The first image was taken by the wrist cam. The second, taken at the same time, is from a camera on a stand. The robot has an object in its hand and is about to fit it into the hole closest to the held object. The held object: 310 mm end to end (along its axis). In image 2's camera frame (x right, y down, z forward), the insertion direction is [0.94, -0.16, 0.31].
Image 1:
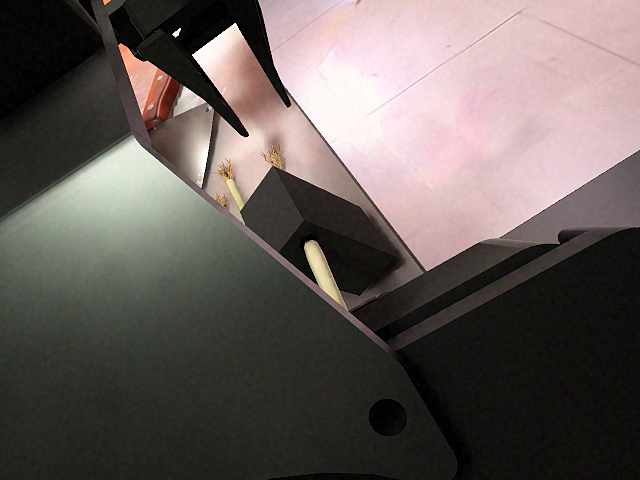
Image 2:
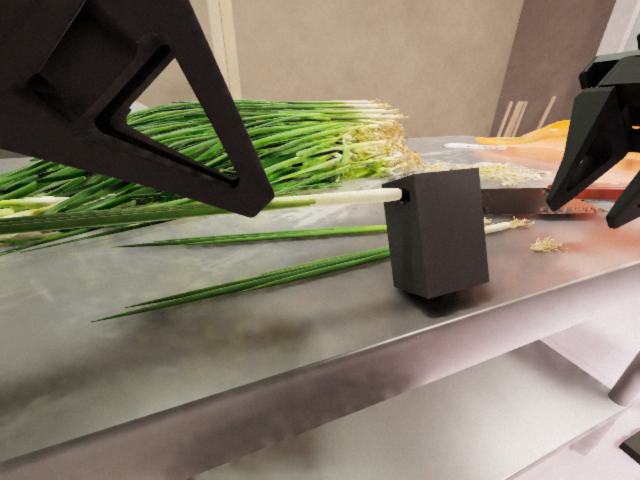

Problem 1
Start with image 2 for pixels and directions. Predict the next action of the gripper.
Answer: Swing the object's rear end 2° toward the bottom of the picture and 3° nearer to the camera, pivoting on its leading end. Shift the object 1.8 mm toward the bottom of the picture and 0.9 mm further from the camera. Then push it straight in.
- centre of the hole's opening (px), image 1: (309, 241)
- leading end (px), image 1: (309, 242)
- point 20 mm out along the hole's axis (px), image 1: (326, 273)
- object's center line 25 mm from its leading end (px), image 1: (328, 286)
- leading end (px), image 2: (401, 193)
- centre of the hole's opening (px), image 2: (404, 196)
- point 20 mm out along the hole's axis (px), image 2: (370, 201)
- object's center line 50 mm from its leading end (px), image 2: (306, 201)
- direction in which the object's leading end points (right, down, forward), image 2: [0.96, -0.12, 0.25]
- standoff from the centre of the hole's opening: 2.5 mm
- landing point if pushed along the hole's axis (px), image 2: (405, 193)
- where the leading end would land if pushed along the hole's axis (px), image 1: (307, 239)

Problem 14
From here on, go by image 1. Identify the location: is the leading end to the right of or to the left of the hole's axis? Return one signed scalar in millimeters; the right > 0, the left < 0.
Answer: 0.0

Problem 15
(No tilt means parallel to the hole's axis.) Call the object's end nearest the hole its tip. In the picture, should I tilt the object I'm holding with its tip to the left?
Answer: Yes
